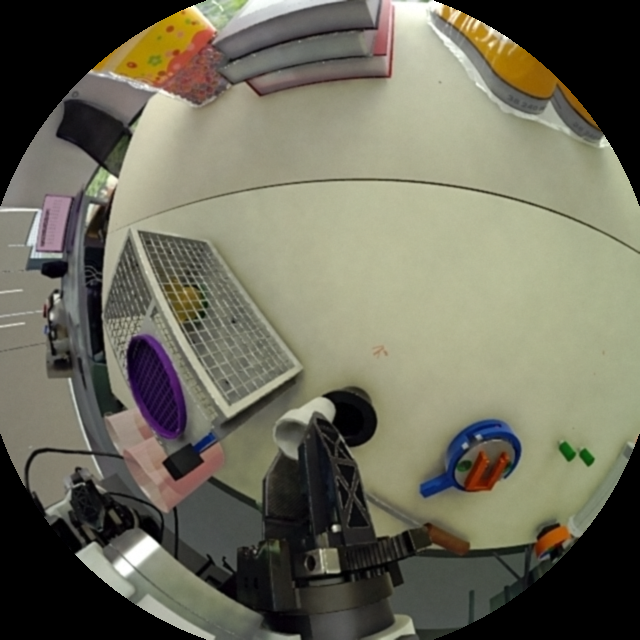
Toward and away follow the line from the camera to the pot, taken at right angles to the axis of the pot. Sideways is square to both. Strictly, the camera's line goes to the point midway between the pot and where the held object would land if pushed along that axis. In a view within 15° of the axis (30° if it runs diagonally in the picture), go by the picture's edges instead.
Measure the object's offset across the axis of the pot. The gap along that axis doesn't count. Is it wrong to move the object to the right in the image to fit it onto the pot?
No
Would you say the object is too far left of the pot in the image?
Yes
